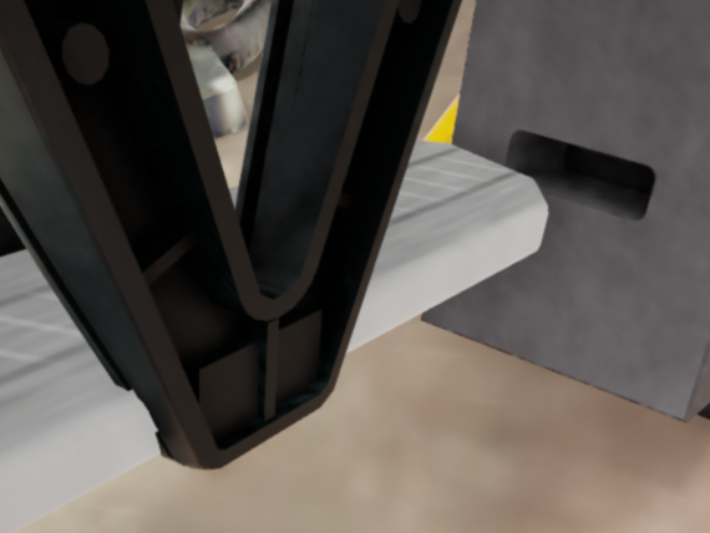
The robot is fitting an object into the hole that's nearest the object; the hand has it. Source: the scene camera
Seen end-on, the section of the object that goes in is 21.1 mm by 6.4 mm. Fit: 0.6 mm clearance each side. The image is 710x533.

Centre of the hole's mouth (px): (576, 174)
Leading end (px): (488, 184)
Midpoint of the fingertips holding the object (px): (135, 366)
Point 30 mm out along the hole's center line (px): (468, 197)
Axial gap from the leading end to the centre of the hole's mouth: 28.1 mm
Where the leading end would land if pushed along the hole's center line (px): (587, 165)
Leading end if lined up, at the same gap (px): (476, 195)
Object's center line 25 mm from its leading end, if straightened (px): (359, 209)
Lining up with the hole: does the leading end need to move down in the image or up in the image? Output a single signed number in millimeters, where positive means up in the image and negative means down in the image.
-0.9
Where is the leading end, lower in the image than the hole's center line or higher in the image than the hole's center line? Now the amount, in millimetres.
0.9 mm higher
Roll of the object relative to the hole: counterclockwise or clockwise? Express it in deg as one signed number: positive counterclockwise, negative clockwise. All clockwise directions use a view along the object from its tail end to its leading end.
-5
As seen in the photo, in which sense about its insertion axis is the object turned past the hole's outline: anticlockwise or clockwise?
clockwise
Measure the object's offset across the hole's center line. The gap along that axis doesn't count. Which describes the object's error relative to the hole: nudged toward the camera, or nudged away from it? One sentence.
It's nudged toward the camera.
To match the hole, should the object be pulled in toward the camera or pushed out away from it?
Pushed out
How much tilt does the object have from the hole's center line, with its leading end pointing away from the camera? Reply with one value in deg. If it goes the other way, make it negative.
-5
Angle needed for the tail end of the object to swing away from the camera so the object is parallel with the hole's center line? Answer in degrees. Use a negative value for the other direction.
-5
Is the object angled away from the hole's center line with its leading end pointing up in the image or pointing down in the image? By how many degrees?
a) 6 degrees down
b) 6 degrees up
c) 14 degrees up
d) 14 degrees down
b
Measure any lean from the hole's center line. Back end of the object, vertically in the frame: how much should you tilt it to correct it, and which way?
6°, up
